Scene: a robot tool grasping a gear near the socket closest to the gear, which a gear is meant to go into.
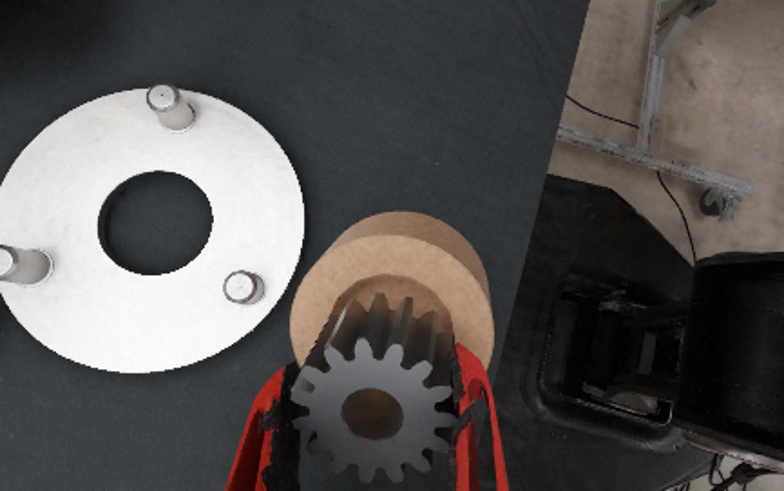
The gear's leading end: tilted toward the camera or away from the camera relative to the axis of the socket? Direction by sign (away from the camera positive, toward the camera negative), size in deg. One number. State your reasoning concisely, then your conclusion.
Leading end at (387, 357)
20 mm back along its center line: (376, 400)
If it were straight, that would be at (376, 396)
The difference has a component of 3.9 px away from the camera
At about 3.44 px/mm, that's 3.9 / 3.44 = 1.1 mm
Its tail end leans asin(1.1 / 20) = 3° that way, so its leading end points toward the camera
Answer: -3

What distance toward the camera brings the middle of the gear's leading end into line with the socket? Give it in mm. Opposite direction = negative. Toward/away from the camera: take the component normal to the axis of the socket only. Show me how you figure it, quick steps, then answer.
Leading end at (387, 357), socket at (390, 335)
Gap along the axis ≈ 22.4 mm
Pushed straight in, it lands at (397, 324)
Its miss has a component of 12.2 px toward the camera
Scale that way ≈ 2.69 px/mm
Offset = 12.2 / 2.69 = 4.5 mm
Answer: -4.5
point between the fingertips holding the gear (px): (379, 371)
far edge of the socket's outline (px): (374, 390)
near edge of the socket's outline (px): (407, 276)
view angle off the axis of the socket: 28°
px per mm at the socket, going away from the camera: 2.7
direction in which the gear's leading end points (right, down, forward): [0.08, -0.27, 0.96]
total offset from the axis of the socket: 4.7 mm
